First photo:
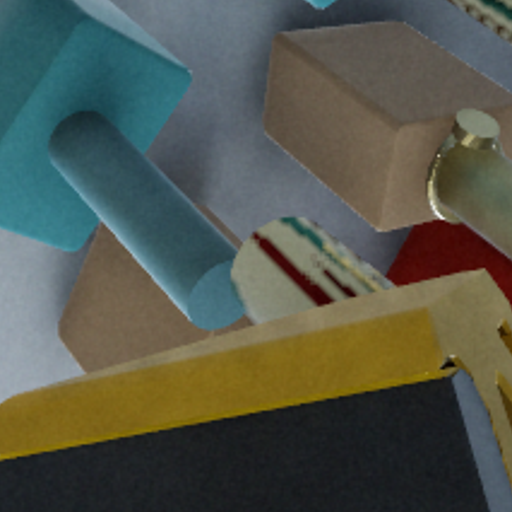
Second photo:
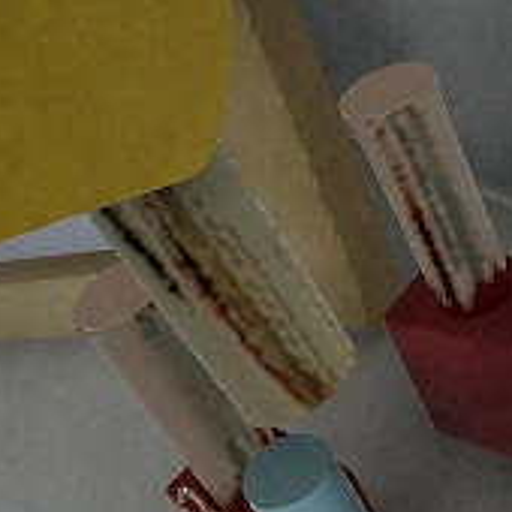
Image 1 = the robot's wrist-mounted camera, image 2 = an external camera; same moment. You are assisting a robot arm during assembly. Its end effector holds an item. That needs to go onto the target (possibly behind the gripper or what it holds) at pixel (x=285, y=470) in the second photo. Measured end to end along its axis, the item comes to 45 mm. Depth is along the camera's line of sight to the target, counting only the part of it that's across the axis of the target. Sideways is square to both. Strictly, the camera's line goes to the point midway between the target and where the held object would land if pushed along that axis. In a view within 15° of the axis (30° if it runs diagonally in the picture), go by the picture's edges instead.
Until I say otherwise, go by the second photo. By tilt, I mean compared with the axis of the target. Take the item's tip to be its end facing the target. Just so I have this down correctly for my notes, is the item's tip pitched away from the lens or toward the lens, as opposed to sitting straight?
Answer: Toward
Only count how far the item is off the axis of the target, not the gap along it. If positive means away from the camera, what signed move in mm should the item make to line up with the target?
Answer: -4 mm
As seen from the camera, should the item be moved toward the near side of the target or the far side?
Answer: near
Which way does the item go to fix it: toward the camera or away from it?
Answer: Toward the camera, 4 mm.
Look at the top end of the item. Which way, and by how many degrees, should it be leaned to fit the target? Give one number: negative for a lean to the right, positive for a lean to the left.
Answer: -4°
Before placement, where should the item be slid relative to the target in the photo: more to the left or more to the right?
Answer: It should be slid more to the left.
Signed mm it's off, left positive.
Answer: -5 mm
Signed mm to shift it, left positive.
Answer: 5 mm
